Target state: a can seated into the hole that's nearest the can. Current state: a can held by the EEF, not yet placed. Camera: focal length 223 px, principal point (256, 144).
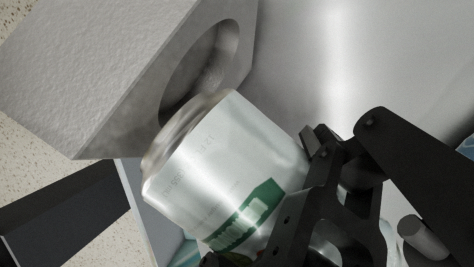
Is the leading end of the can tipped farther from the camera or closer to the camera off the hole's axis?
Closer
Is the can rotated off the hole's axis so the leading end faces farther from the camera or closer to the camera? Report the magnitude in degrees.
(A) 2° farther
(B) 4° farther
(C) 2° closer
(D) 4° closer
D
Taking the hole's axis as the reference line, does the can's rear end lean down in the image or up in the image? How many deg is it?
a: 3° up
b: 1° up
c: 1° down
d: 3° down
d
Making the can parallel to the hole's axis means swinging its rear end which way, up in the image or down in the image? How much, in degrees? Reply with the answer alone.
Up, 3°
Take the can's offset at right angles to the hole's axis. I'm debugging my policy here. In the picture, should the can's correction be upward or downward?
Upward
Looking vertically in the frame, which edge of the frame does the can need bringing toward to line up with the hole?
The top edge
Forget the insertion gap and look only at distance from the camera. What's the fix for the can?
Move it away from the camera.
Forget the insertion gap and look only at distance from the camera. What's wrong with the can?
Too close to the camera.
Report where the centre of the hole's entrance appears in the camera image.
(202, 79)
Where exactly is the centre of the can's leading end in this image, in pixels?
(176, 130)
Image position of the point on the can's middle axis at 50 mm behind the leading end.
(255, 192)
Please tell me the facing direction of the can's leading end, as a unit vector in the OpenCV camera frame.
[-0.77, -0.63, -0.09]
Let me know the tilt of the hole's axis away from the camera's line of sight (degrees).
72°
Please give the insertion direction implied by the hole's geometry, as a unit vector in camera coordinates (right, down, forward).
[-0.81, -0.59, -0.02]
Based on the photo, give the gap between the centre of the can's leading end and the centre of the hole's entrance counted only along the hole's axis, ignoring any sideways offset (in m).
0.008 m
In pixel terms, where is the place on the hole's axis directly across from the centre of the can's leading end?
(214, 88)
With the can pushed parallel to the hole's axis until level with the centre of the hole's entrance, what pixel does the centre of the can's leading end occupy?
(163, 120)
